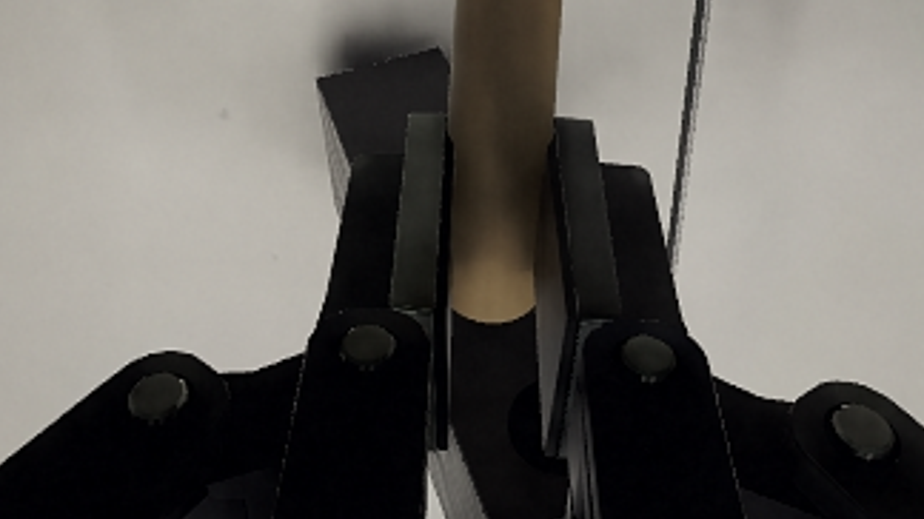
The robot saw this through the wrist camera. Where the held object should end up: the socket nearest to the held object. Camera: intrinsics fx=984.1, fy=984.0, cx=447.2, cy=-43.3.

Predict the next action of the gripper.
Swing the held object's rear end 4° left and 5° toward the camera, pivoting on its leading end. Move the held object 10.1 mm right and 5.2 mm toward the camera. Then push it straight in.
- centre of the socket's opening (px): (558, 424)
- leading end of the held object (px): (490, 281)
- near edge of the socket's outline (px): (559, 474)
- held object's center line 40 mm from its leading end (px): (505, 51)
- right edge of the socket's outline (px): (609, 426)
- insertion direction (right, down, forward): [0.04, 0.83, 0.55]
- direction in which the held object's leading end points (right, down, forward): [-0.03, 0.88, 0.48]
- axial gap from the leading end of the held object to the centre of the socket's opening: 26.6 mm
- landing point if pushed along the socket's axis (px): (493, 391)
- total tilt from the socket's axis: 6°
